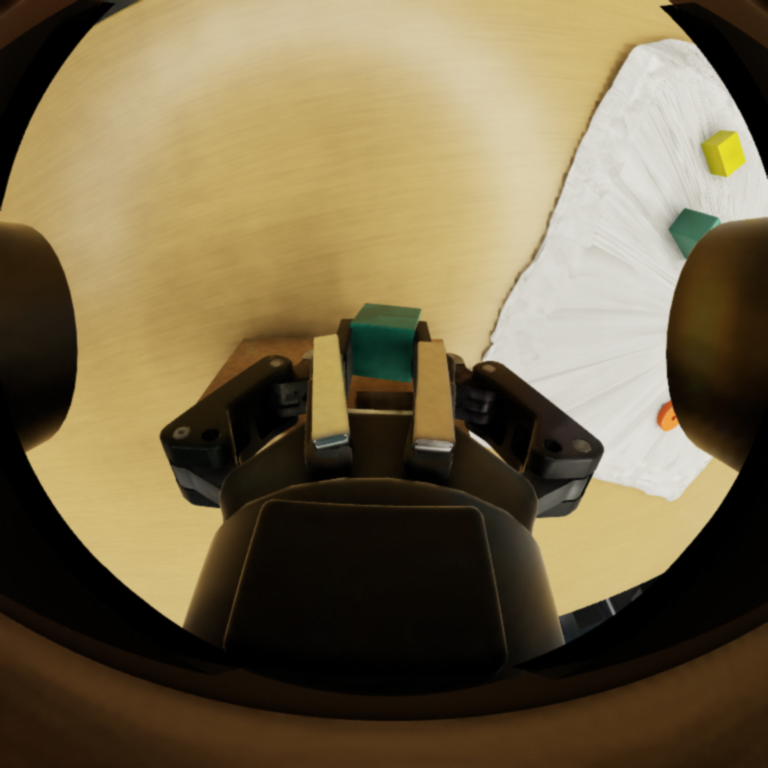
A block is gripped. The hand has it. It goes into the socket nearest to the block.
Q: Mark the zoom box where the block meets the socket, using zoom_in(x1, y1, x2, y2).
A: zoom_in(290, 290, 460, 460)
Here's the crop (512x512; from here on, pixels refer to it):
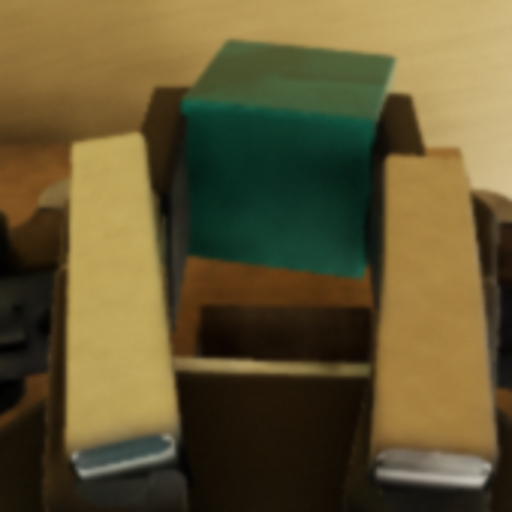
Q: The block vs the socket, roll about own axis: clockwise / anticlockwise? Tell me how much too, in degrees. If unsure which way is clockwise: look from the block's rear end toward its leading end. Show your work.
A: Across its leading end, its midline runs from (205, 216) to (375, 238)
Matched to the socket, that would run from (202, 225) to (376, 229)
So it's rolled about 12° clockwise
Answer: 12° clockwise
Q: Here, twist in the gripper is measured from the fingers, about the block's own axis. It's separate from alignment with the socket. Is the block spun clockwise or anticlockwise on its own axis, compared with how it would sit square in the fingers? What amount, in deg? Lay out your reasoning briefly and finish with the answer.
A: Across its leading end, its midline runs from (205, 216) to (375, 238)
Square in the fingers, that would run from (202, 225) to (376, 230)
So it's rolled about 11° clockwise
Answer: 11° clockwise
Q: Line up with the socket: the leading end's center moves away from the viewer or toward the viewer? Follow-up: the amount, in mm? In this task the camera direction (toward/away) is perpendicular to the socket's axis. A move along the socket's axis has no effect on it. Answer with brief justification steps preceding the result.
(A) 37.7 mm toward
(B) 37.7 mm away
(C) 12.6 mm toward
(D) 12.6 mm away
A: Leading end at (289, 227), socket at (285, 351)
Gap along the axis ≈ 16.4 mm
Pushed straight in, it lands at (288, 310)
Its miss has a component of 40.8 px away from the viewer
Scale that way ≈ 3.23 px/mm
Offset = 40.8 / 3.23 = 12.6 mm
Answer: C
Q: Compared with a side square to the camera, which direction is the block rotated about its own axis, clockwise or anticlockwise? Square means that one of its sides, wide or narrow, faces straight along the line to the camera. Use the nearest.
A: Clockwise
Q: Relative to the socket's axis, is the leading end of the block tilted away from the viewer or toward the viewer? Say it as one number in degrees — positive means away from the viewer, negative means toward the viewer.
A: 1
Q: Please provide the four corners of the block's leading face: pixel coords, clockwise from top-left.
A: (225, 181), (386, 200), (362, 281), (182, 257)
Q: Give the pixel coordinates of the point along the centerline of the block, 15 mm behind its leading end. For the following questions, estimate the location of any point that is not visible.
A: (291, 146)
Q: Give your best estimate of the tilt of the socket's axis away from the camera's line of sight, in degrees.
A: 56
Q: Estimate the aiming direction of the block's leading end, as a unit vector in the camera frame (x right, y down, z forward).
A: [-0.02, 0.84, 0.53]
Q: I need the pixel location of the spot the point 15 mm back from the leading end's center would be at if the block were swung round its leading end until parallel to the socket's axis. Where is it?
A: (290, 145)
